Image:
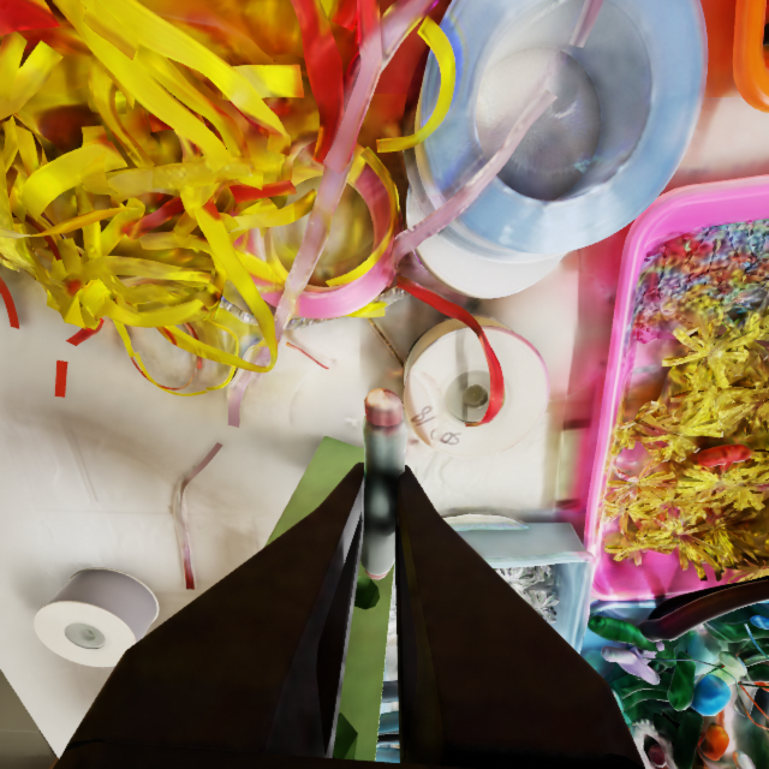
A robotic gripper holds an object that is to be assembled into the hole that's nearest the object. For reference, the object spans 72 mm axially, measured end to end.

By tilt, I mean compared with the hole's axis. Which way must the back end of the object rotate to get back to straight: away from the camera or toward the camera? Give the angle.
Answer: Away from the camera, 9°
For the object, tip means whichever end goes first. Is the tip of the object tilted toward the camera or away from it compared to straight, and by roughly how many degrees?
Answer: Away from the camera, 9°
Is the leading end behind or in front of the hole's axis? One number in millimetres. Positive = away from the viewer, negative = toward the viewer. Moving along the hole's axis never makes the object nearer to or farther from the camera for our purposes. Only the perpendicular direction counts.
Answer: 0.7
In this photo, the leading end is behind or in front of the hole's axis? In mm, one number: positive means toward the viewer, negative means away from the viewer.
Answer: -0.7
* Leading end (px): (376, 572)
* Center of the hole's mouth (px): (363, 592)
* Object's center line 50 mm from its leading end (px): (382, 458)
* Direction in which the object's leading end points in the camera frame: [-0.04, 0.89, 0.45]
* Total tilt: 16°
